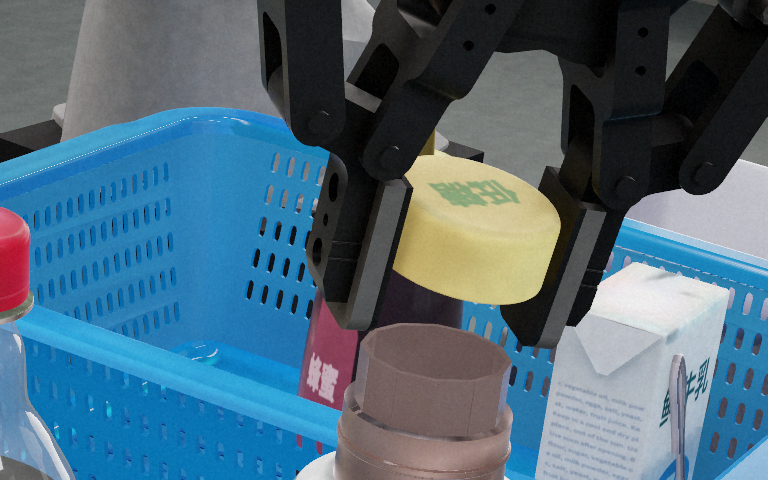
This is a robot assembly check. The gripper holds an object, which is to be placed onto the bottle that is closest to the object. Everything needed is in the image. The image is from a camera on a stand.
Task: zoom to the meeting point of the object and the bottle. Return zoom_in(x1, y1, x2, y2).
zoom_in(290, 70, 650, 430)
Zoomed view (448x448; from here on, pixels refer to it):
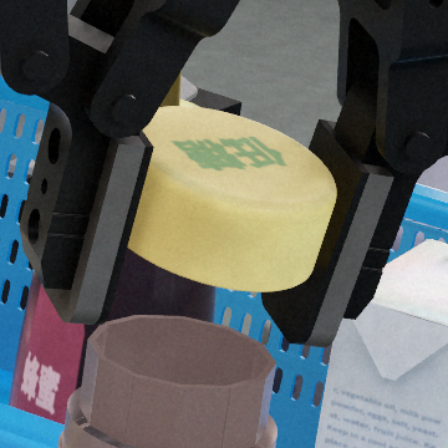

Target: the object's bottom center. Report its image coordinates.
(206, 235)

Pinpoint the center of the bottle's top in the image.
(182, 350)

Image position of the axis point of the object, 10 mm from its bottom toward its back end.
(222, 187)

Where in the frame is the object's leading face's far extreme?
(214, 191)

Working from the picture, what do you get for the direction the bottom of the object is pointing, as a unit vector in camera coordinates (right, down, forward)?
[-0.27, 0.87, 0.41]

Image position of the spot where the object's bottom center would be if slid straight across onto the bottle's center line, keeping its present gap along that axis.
(198, 239)

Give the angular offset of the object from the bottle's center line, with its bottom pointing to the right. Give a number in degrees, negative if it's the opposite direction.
-9

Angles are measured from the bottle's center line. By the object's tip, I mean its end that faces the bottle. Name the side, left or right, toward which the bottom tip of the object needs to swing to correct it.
right

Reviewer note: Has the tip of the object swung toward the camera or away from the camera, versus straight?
The tip has swung 5° away from the camera.

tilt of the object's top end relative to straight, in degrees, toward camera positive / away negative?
+5°

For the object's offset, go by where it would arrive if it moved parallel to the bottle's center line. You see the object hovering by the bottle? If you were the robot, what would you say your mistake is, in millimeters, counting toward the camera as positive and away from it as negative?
-2.5 mm

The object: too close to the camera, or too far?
Too far

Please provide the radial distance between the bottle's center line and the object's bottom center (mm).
2.9
